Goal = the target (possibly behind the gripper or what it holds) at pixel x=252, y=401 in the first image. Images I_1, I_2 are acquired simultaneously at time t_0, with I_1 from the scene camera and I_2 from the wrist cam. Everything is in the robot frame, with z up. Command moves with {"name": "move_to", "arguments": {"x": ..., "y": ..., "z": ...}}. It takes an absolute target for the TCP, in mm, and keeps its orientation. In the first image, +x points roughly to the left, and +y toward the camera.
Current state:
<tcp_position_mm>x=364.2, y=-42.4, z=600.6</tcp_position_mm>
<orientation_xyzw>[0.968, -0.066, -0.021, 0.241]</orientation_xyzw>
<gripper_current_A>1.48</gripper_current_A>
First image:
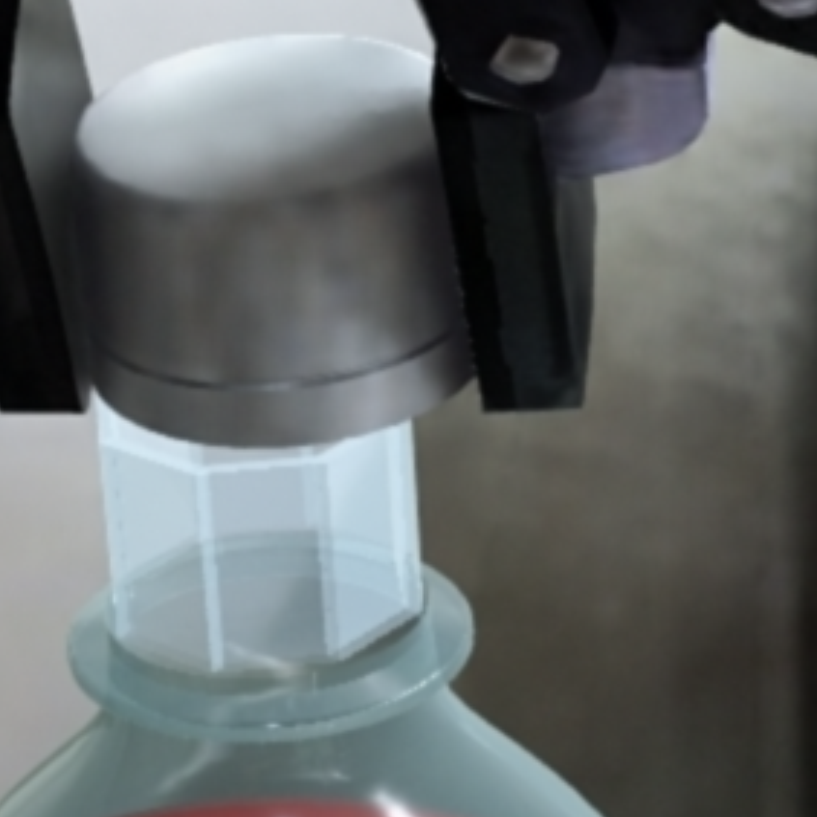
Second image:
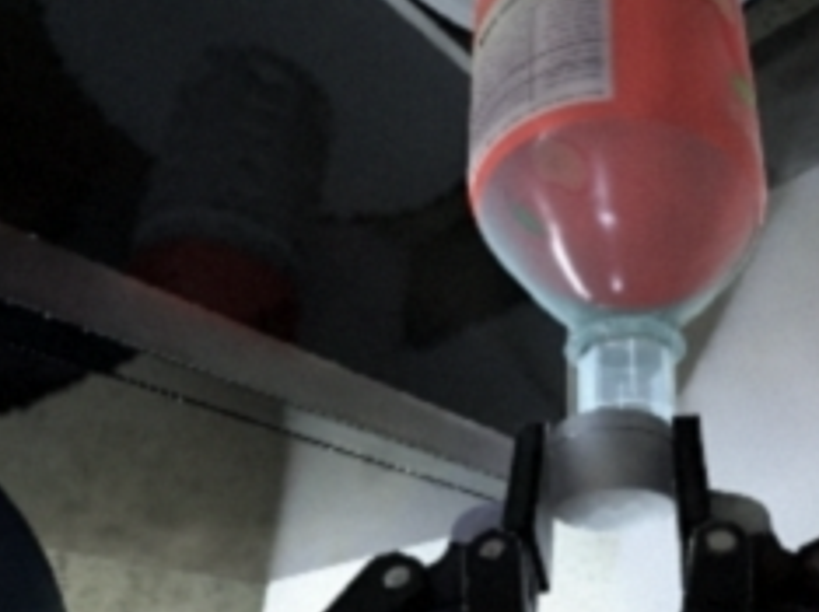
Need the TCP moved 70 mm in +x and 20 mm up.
{"name": "move_to", "arguments": {"x": 434.2, "y": -42.4, "z": 620.6}}
